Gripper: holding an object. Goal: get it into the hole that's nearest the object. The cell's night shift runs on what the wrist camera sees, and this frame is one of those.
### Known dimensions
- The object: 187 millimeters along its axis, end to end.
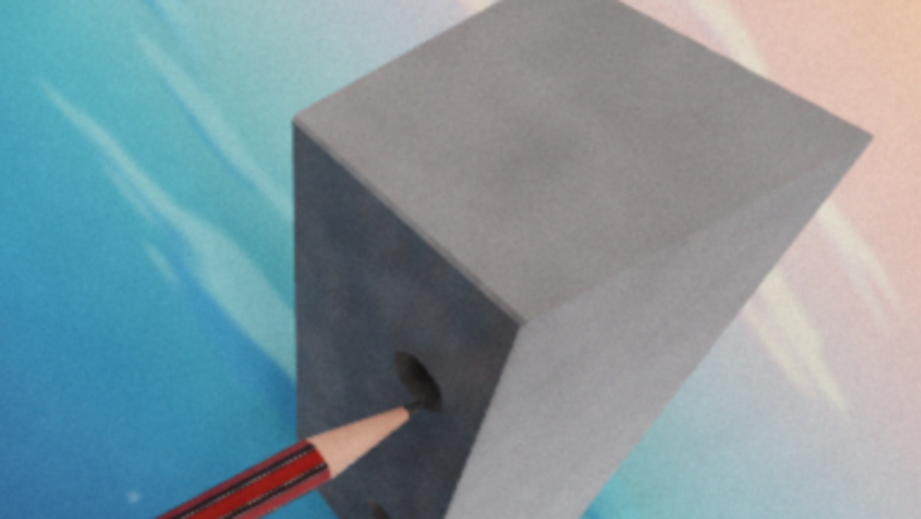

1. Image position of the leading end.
(429, 399)

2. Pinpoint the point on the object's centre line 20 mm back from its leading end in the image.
(311, 462)

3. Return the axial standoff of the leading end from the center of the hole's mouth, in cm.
0.11

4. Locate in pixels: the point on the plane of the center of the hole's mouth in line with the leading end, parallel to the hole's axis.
(435, 396)

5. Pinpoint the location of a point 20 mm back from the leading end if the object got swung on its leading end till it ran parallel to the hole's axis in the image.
(310, 463)

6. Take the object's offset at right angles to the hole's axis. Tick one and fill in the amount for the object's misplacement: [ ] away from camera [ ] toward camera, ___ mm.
Toward camera, 2.5 mm

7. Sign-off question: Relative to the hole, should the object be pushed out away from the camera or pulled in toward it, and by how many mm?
Out away from the camera, 2.5 mm

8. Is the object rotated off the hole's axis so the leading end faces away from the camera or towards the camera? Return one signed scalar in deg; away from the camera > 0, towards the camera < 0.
1

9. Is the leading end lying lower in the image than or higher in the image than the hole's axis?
Lower

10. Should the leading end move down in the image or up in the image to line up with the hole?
Up

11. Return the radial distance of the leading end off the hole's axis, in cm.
0.40
